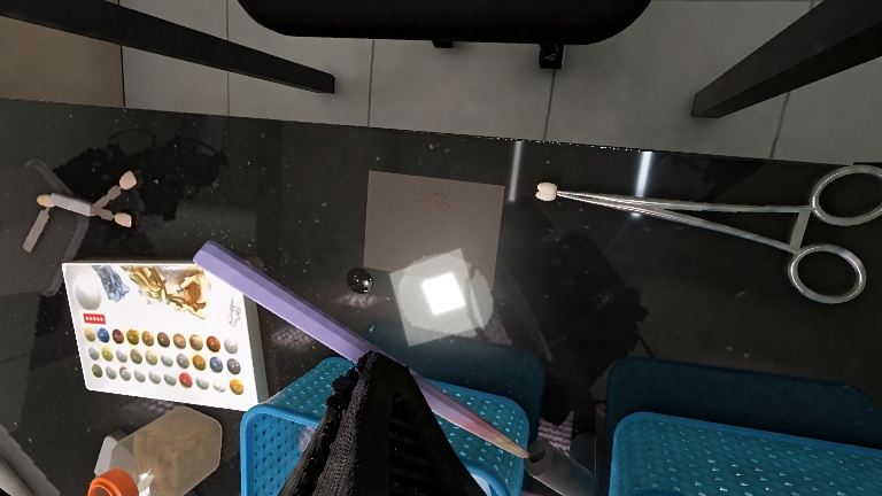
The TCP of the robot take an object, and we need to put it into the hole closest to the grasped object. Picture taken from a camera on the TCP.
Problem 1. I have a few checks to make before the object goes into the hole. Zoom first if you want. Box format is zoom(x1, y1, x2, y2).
zoom(470, 376, 590, 496)
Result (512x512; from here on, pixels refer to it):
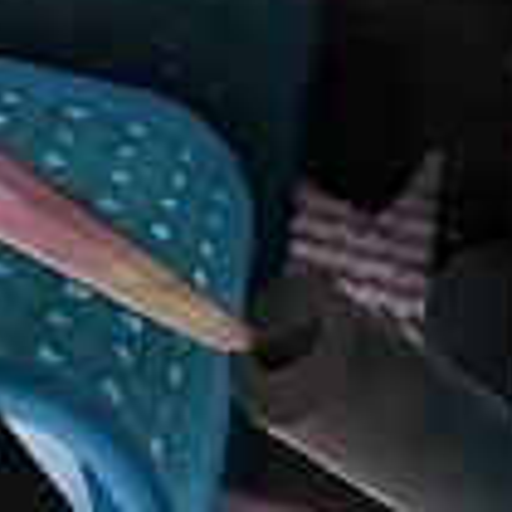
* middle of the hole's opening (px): (289, 348)
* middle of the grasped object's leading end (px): (244, 346)
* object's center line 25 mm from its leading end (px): (70, 236)
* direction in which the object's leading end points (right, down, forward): [0.70, 0.58, 0.42]
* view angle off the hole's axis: 42 degrees
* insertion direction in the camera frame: [0.69, 0.59, 0.42]
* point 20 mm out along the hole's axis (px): (155, 258)
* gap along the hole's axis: 1.6 mm
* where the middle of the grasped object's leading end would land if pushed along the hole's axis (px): (254, 352)
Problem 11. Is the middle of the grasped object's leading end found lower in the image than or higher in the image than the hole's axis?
lower
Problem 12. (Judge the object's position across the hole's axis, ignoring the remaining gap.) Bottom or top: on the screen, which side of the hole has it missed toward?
bottom
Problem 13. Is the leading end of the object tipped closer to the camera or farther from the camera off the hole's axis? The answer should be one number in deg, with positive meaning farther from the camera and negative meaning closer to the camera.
0
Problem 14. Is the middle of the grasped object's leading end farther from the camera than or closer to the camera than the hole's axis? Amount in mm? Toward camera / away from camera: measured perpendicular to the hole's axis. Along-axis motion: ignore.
farther, 3.5 mm
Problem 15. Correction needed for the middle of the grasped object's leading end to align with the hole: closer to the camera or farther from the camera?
closer
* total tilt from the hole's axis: 1 degree
